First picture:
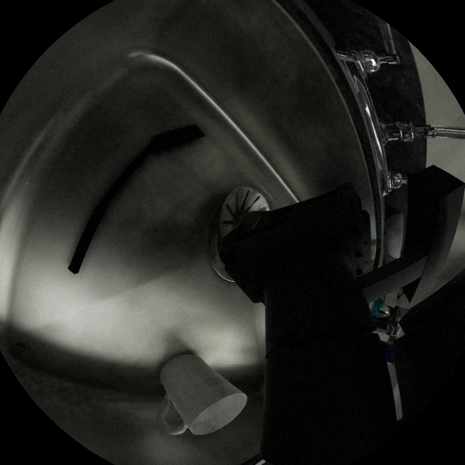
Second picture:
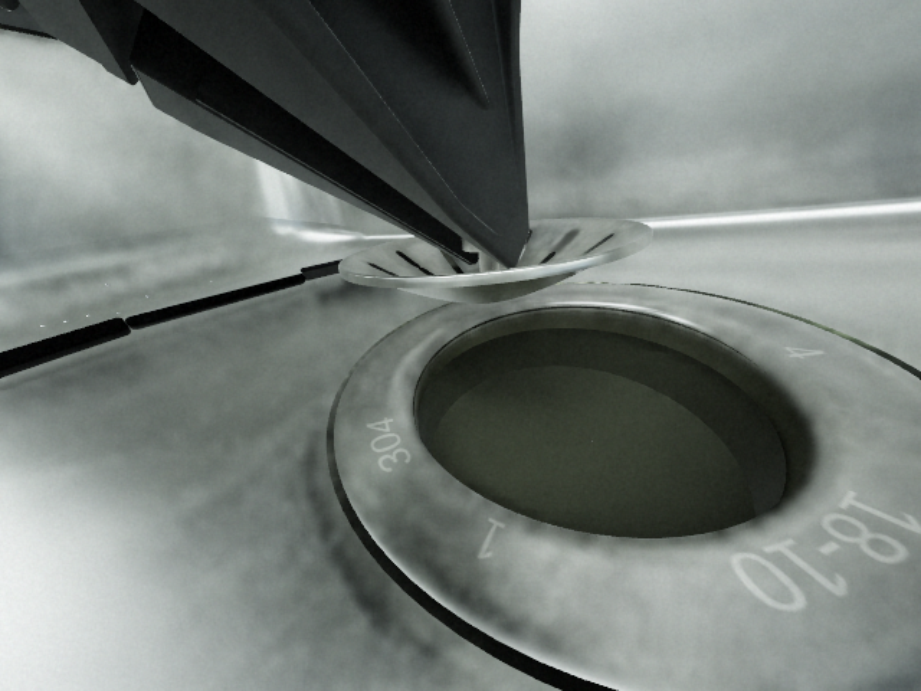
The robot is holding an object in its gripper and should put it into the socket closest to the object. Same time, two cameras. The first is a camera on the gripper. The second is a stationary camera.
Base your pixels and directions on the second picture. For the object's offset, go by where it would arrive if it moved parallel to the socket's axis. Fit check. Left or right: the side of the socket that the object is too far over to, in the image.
Left
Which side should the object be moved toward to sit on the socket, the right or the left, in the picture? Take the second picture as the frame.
right
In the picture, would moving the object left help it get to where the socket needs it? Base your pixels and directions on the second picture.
No
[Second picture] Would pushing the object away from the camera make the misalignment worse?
Yes
